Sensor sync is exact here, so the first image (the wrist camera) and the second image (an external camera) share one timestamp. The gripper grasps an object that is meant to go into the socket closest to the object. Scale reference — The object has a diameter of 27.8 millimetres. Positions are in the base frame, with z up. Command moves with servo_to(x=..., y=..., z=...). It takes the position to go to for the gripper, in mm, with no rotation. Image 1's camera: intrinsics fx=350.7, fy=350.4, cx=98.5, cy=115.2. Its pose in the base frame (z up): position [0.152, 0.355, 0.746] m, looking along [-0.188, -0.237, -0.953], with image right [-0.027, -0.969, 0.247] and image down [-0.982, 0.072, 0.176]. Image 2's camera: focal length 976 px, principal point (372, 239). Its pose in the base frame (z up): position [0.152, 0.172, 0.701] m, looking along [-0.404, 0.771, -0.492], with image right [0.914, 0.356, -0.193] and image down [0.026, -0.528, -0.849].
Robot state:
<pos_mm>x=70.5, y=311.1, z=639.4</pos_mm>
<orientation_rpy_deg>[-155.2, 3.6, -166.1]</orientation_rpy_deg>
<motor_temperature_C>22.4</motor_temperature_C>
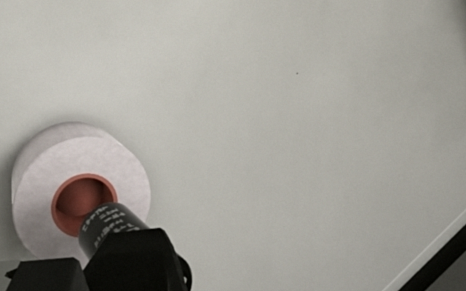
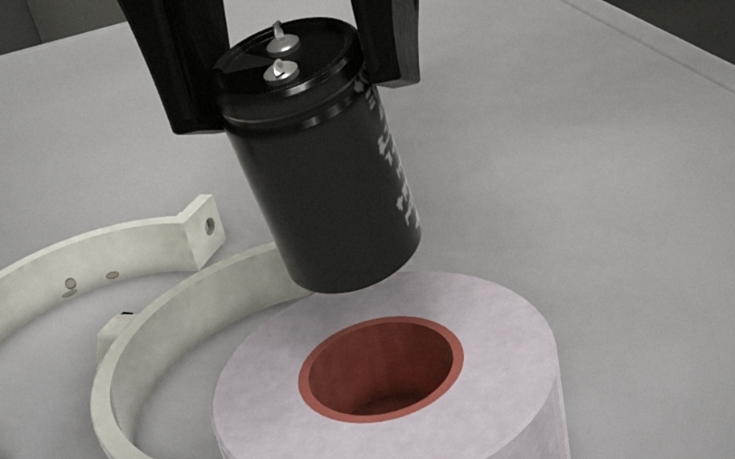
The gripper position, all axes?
x=70.5, y=311.1, z=639.4
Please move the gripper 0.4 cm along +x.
servo_to(x=74.5, y=311.1, z=639.4)
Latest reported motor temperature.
22.4 C
